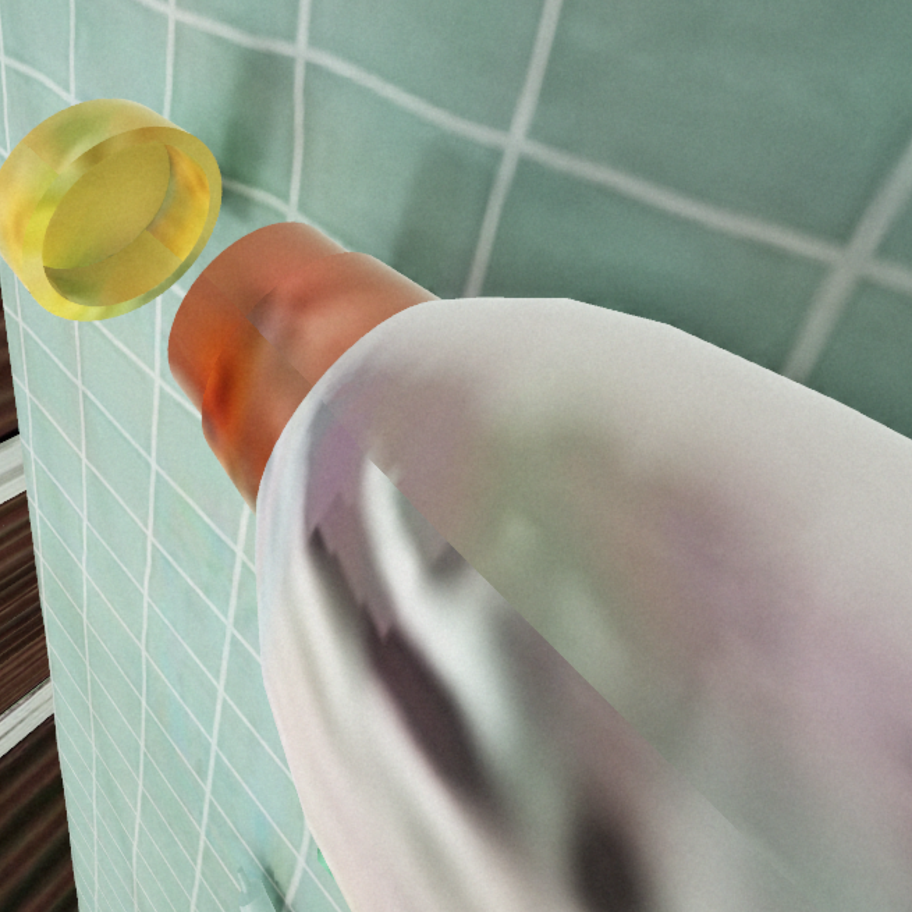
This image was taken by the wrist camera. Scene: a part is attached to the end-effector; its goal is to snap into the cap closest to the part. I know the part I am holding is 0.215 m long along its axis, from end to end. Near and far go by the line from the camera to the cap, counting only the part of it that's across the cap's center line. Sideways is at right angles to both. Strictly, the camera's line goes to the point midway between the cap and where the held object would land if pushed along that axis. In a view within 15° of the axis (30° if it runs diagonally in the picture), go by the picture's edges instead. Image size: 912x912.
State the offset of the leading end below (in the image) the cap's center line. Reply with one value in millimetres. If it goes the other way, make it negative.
-2.5
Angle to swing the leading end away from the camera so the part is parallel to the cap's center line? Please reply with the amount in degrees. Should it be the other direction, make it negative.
-9
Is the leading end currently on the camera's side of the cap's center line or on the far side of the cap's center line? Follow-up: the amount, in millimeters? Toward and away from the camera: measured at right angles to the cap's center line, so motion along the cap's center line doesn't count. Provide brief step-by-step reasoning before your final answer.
Leading end at (259, 312), cap at (134, 227)
Gap along the axis ≈ 33.1 mm
Pushed straight in, it lands at (148, 222)
Its miss has a component of 6.5 px away from the camera
Scale that way ≈ 3.67 px/mm
Offset = 6.5 / 3.67 = 1.8 mm
Final answer: Far side, 1.8 mm
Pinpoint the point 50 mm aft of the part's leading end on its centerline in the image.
(495, 527)
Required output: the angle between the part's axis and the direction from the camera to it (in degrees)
50°
